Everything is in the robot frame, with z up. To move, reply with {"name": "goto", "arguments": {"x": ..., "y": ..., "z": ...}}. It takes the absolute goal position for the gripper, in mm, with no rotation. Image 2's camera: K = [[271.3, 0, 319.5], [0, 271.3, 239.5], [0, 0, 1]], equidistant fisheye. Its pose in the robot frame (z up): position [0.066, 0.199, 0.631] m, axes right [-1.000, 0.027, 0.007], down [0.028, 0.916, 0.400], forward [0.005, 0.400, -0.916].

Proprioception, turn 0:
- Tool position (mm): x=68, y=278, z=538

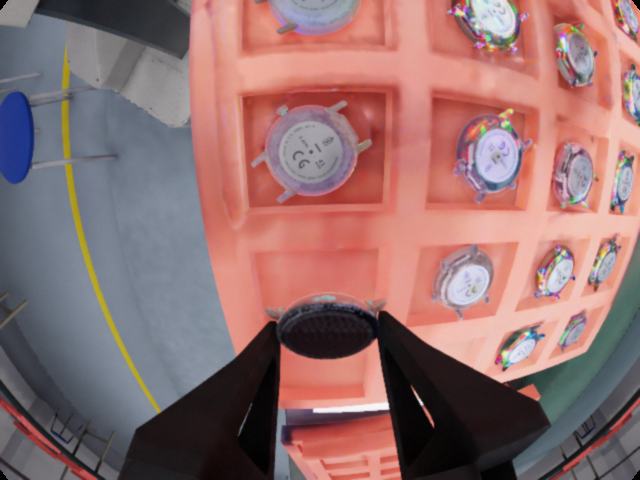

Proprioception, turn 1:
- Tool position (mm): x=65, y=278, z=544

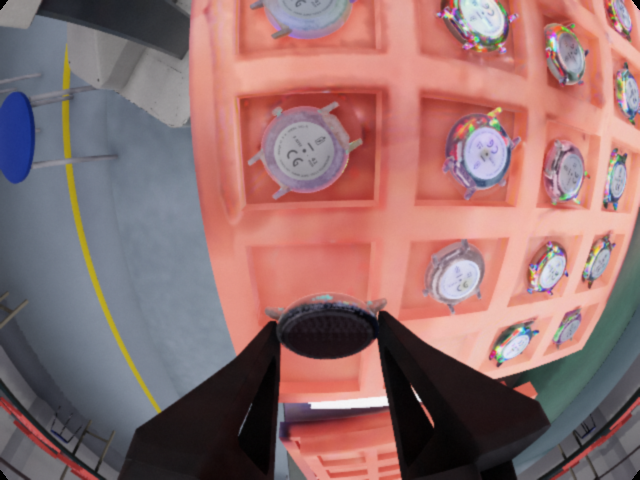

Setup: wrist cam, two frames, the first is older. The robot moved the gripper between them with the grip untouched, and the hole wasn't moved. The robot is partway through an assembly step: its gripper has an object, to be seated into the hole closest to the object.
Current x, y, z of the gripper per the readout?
x=65, y=278, z=544
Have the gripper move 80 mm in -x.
{"name": "goto", "arguments": {"x": -15, "y": 278, "z": 544}}
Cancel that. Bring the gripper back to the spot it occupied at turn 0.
{"name": "goto", "arguments": {"x": 68, "y": 278, "z": 538}}
